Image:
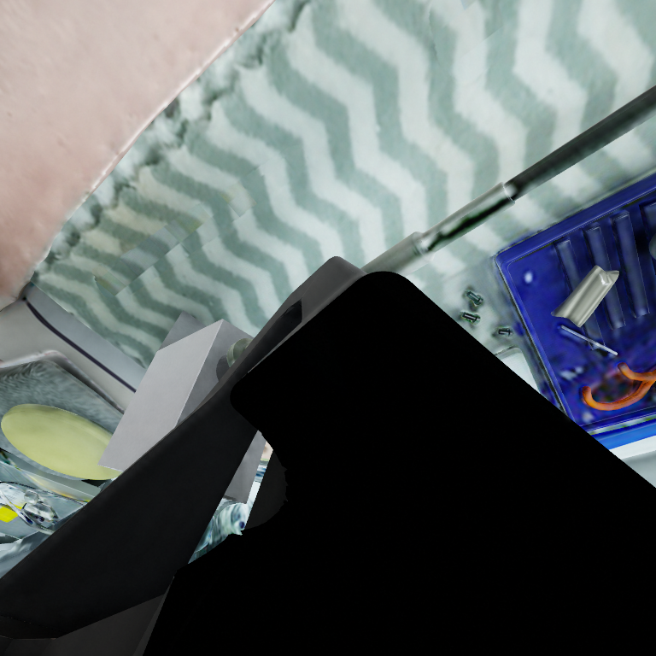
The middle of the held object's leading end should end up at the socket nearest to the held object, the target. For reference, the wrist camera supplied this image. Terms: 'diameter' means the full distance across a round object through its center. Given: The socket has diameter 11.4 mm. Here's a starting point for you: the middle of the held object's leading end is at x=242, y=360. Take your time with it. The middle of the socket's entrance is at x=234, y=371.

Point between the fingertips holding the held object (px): x=334, y=293
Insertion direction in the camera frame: [-0.68, 0.22, 0.70]
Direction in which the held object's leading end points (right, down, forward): [-0.66, 0.38, 0.65]
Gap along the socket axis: 0.69 cm
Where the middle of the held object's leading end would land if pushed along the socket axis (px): x=229, y=364
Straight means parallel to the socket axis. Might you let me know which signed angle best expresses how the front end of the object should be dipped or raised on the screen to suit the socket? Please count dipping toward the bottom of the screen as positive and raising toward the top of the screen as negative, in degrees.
-9°
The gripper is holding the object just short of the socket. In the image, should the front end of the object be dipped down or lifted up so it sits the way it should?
up
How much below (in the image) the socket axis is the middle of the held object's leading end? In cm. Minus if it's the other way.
-0.24
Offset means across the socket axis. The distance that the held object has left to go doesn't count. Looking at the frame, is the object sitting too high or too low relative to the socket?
Too high
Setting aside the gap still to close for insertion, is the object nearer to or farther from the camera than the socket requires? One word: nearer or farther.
nearer
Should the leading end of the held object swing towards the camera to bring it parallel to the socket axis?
No
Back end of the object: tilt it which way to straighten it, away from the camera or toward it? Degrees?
Toward the camera, 3°
